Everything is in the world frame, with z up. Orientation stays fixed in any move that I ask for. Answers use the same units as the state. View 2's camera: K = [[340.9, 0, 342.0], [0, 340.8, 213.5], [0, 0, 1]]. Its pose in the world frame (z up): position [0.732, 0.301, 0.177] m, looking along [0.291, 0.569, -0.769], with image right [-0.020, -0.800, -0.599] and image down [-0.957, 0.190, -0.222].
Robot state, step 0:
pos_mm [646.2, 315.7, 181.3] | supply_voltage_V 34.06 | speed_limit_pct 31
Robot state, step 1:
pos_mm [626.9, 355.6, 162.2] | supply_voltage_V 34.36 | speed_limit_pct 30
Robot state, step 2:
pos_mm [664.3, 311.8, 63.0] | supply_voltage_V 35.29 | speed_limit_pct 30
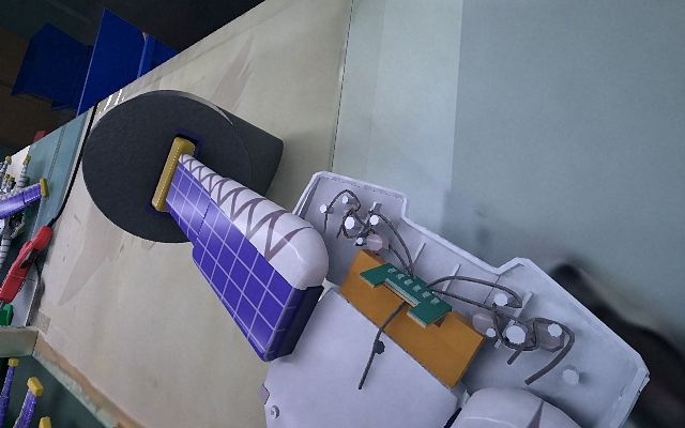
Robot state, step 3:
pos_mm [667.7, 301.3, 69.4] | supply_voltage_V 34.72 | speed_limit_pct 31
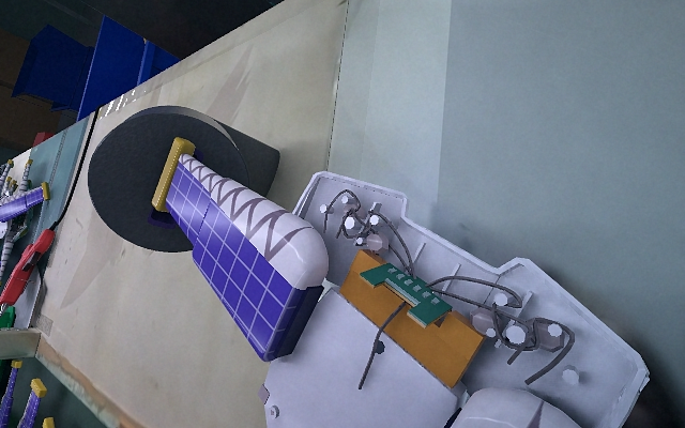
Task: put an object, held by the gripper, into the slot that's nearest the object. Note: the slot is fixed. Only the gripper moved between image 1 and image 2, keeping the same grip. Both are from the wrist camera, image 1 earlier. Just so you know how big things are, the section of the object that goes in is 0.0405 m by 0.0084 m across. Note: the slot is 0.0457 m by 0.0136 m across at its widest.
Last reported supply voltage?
34.72 V

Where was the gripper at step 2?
[664.3, 311.8, 63.0]

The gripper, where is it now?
[667.7, 301.3, 69.4]
